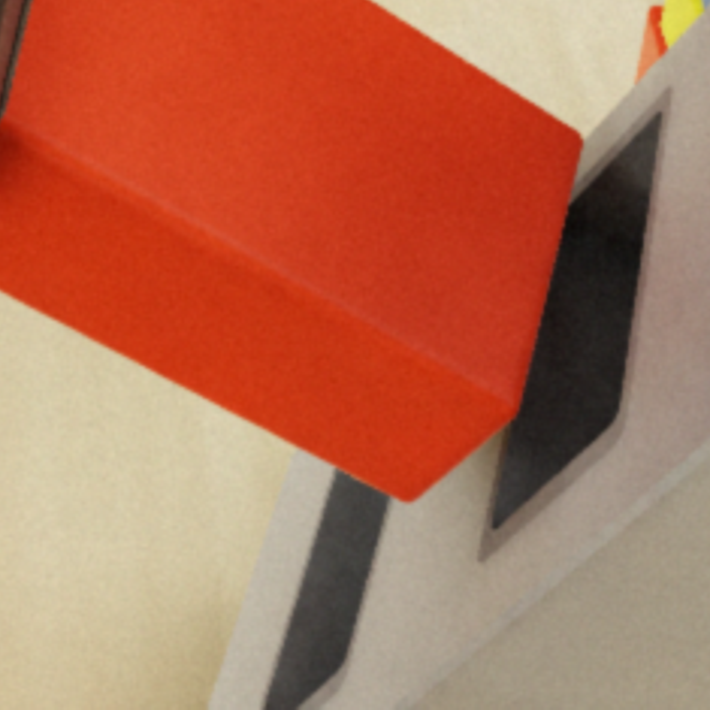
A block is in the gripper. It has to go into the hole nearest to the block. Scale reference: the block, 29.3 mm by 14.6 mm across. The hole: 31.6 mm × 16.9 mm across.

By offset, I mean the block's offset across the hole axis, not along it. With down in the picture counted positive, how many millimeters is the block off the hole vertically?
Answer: 2.9 mm

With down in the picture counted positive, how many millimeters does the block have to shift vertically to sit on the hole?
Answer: -2.9 mm

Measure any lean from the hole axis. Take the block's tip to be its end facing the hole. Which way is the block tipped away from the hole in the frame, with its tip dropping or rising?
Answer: dropping

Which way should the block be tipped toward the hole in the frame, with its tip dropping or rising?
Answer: rising

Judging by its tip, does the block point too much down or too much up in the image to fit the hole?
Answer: down

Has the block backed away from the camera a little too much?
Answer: Yes

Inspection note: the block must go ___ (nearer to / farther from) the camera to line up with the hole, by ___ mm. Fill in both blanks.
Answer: Nearer to, 3.0 mm
